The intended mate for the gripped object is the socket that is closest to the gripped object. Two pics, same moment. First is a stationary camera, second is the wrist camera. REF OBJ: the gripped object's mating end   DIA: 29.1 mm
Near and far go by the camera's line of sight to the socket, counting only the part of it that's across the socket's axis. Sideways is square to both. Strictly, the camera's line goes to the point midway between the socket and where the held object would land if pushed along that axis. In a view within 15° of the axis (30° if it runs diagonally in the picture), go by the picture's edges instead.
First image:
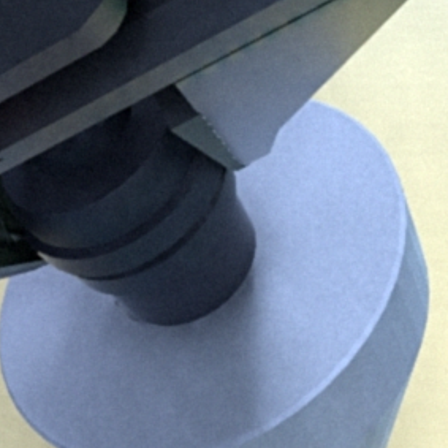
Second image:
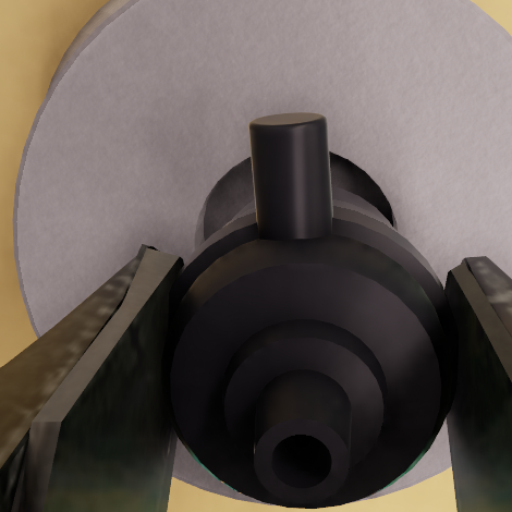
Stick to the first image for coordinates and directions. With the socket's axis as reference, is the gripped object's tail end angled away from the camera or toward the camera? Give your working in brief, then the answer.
If it were straight, the gripped object would be seen about 45° from end-on
It's seen about 42° from end-on
Its tail end leans 45 - 42 = 3° toward the camera, so its leading end points away from the camera
Final answer: Toward

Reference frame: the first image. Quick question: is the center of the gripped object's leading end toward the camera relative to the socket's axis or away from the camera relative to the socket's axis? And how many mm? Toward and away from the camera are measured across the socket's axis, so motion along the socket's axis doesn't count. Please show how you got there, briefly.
The first image: leading end at (183, 257), socket at (178, 258)
The second image: leading end at (309, 278), socket at (296, 248)
Let g be the gap along the axis, d the offset away from the first image's camera, and s the offset to the right in the first image
s ≈ 0.8 mm
In the first image it looks -0.6 mm out along the axis: 0.71 g + 0.7 d = -0.6
In the second image it looks 4.3 mm out along the axis: 0.25 g - 0.9 d - 0.37 s = 4.3
Solving: g = 3.3 mm, d = -4.2 mm
Final answer: Toward, 4.2 mm

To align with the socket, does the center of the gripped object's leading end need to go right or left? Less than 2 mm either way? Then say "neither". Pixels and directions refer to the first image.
neither

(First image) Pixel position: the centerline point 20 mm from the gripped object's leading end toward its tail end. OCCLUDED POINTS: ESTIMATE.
(132, 194)

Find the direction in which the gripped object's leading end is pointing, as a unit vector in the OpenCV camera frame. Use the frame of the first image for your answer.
[0.43, 0.43, 0.79]

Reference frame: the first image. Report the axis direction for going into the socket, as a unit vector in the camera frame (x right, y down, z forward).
[0.44, 0.49, 0.76]

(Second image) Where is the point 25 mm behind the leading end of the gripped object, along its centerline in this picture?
(306, 350)

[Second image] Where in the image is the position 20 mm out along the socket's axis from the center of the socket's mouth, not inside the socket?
(292, 287)

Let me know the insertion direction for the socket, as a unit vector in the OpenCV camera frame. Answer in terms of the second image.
[0.06, -0.24, 0.97]

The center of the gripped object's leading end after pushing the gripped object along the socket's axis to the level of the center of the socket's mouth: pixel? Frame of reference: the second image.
(309, 272)

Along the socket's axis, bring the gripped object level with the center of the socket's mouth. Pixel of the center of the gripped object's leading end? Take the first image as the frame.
(191, 267)

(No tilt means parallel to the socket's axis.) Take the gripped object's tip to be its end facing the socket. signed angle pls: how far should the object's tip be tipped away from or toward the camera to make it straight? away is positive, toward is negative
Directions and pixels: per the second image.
+4°

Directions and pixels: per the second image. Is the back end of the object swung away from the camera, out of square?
Yes
